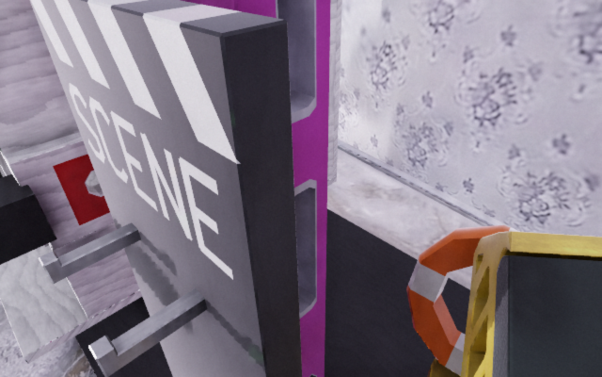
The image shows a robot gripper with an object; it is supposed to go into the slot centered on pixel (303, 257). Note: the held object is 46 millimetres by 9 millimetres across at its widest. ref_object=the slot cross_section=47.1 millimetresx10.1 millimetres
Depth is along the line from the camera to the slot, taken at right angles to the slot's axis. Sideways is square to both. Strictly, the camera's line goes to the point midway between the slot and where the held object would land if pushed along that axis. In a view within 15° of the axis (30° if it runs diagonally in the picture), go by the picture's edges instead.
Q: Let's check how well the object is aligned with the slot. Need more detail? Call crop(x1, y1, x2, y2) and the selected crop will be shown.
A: crop(250, 97, 530, 377)
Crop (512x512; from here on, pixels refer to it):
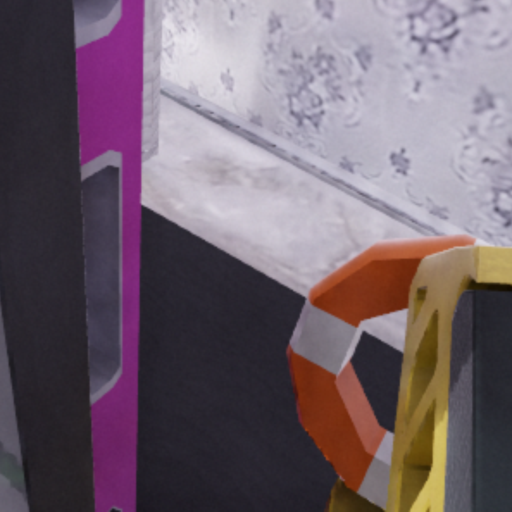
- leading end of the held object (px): (303, 315)
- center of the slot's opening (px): (98, 293)
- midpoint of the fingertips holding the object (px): (410, 373)
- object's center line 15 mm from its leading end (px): (391, 361)
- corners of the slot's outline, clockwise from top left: (69, 188), (119, 158), (120, 372), (80, 405)
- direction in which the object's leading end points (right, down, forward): [-0.79, -0.38, 0.48]
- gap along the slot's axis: 23 mm
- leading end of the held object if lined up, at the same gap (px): (214, 373)
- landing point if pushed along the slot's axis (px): (193, 252)

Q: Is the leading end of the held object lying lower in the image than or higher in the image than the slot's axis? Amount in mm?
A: higher, 15 mm

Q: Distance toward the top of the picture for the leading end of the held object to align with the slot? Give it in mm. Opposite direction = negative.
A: -15

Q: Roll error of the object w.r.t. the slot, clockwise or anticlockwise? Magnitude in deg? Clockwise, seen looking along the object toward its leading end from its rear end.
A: clockwise, 20°

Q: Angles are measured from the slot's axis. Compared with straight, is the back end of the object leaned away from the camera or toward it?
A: Away from the camera

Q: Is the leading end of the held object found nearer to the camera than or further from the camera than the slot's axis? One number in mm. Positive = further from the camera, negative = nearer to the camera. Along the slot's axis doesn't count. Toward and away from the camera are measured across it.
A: 22

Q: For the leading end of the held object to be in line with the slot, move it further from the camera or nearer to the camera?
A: nearer

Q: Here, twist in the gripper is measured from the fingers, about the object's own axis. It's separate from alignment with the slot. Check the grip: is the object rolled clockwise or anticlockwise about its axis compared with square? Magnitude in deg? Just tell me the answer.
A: clockwise, 20°

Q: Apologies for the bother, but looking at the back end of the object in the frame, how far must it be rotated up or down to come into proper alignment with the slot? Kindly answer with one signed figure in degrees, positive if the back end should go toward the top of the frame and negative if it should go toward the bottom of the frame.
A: -3°

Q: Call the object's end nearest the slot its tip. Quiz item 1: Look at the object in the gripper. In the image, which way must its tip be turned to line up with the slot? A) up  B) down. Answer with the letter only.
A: A
